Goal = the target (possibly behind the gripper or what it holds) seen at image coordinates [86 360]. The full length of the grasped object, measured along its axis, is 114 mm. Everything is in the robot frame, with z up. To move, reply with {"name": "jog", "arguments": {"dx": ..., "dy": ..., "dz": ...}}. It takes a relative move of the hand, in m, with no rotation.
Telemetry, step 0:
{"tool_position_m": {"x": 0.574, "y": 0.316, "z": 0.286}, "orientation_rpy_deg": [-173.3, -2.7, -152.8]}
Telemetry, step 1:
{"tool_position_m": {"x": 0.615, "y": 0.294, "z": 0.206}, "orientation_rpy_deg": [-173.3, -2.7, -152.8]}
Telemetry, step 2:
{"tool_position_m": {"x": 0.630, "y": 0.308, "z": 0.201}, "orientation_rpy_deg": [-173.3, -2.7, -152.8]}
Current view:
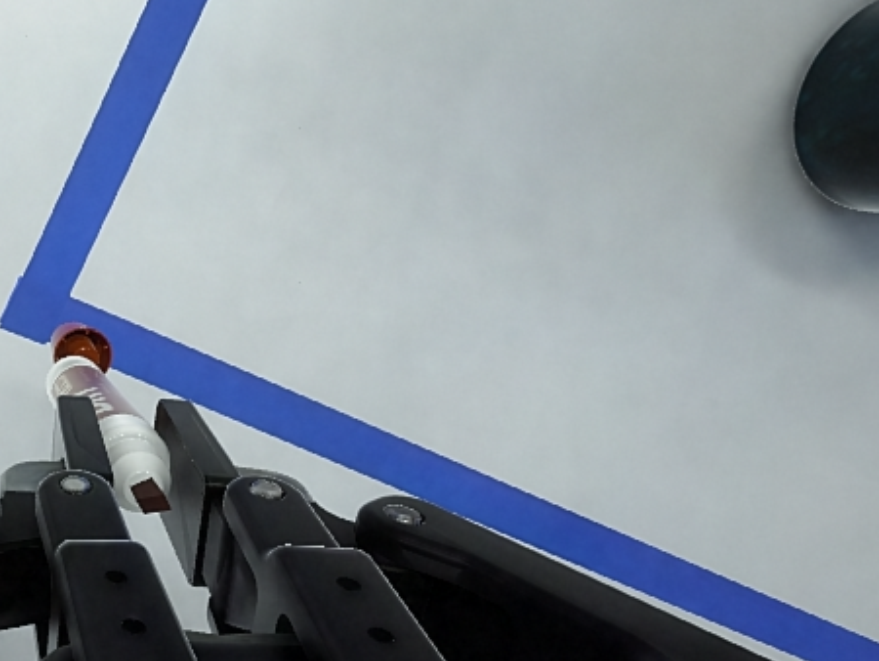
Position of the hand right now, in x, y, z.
{"x": 0.630, "y": 0.308, "z": 0.201}

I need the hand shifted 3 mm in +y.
{"name": "jog", "arguments": {"dx": 0.000, "dy": 0.003, "dz": 0.000}}

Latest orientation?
[-173.3, -2.7, -152.8]
